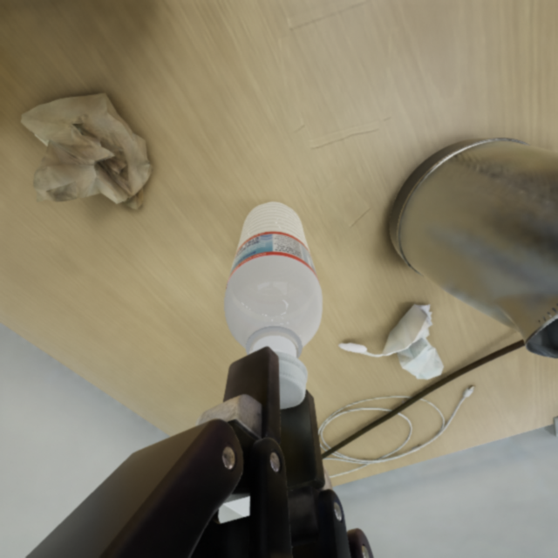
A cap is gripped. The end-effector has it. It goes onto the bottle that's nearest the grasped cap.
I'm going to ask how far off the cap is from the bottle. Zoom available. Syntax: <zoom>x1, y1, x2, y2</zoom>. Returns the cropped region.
<zoom>220, 310, 330, 420</zoom>
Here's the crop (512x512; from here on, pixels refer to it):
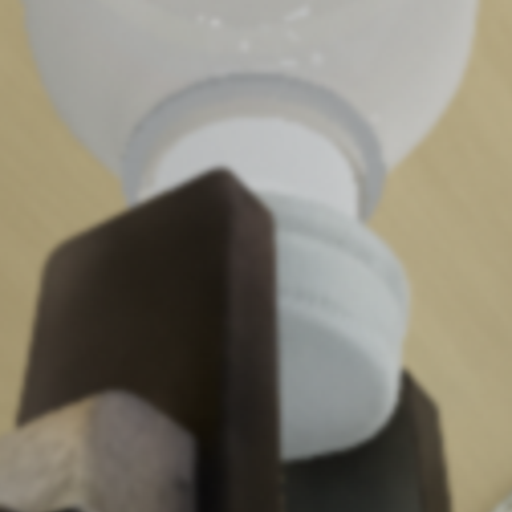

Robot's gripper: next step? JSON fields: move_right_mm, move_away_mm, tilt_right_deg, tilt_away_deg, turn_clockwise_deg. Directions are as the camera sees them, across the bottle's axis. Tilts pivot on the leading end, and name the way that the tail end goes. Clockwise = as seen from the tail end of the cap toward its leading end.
{"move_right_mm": -1.5, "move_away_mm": 0.0, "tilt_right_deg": 9, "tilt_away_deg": -4, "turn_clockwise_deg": 0}

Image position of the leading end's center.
(269, 282)

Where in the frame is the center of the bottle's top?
(254, 258)

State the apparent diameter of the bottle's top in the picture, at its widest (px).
215

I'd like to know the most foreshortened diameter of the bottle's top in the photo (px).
148

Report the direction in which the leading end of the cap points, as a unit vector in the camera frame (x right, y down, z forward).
[0.13, -0.57, 0.81]

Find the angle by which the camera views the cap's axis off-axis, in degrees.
55

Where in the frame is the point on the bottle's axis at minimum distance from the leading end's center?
(254, 282)

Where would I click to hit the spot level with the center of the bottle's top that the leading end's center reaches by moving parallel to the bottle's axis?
(268, 257)
